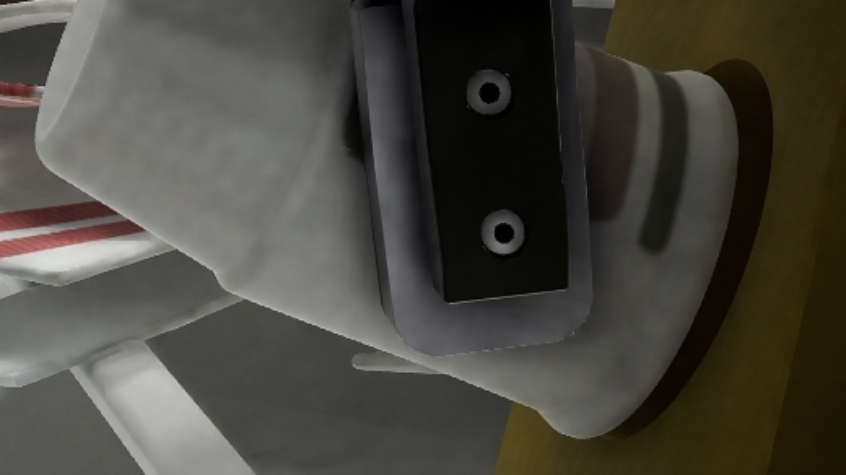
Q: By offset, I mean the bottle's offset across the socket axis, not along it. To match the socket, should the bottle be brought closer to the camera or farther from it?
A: Closer
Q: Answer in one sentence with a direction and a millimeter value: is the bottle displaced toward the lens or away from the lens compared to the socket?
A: It is displaced 0.9 mm away from the lens.
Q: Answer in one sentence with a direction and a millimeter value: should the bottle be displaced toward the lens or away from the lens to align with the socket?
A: It should be displaced 0.9 mm toward the lens.
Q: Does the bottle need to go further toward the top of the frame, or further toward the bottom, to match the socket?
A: Further toward the top
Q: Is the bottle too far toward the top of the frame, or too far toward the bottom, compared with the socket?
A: Too far toward the bottom
